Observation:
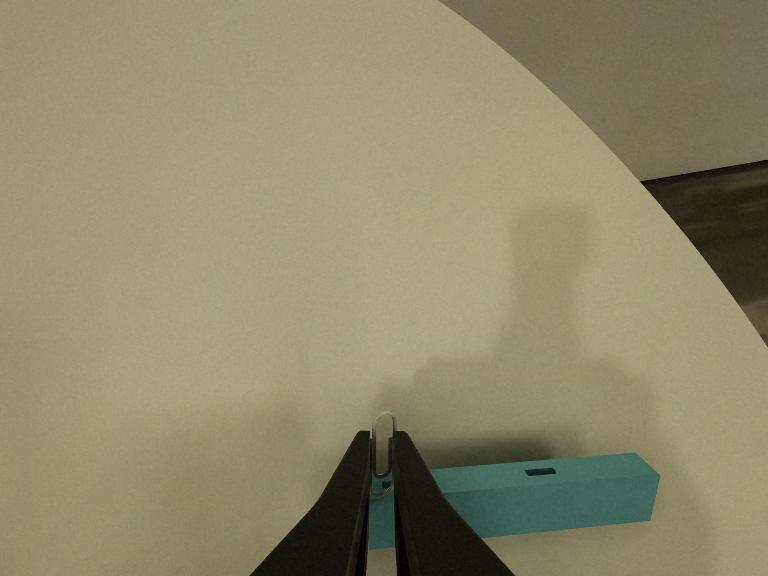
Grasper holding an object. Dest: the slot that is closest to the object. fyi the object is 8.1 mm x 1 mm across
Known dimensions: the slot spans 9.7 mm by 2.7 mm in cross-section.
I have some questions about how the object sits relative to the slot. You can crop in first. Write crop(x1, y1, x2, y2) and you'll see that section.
crop(280, 390, 450, 560)
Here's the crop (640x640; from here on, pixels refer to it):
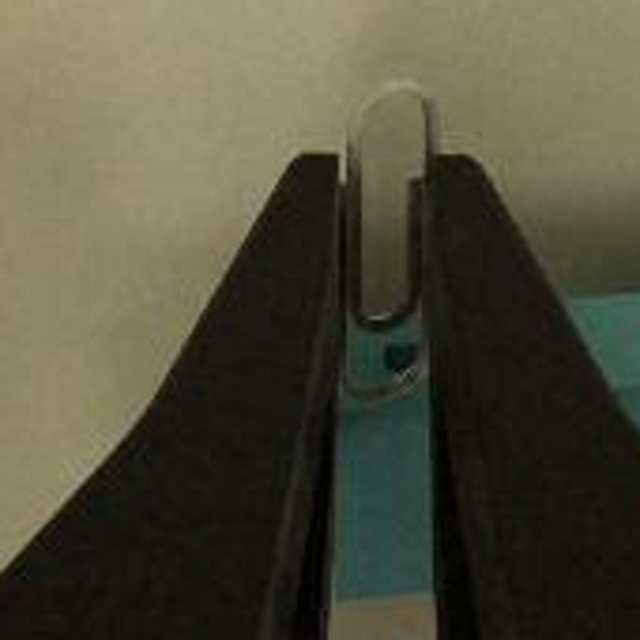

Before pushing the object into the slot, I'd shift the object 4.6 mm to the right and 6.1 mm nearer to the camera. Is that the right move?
Not yet. That move goes the wrong way. Swing the object's back end 5° further from the camera, pivoting on its leading end. Roll it 12° clockwise, as seen from its back end. Shift the object 4.6 mm to the right and 6.1 mm further from the camera. Then guide it straight in.

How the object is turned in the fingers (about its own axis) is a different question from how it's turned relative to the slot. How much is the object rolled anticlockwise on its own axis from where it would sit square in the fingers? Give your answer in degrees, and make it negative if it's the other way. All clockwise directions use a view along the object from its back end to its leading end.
+18
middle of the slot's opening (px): (443, 354)
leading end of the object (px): (383, 400)
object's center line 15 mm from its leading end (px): (384, 243)
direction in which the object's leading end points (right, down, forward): [-0.01, 0.93, 0.35]
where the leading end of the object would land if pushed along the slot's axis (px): (383, 413)
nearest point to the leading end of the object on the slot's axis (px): (443, 341)
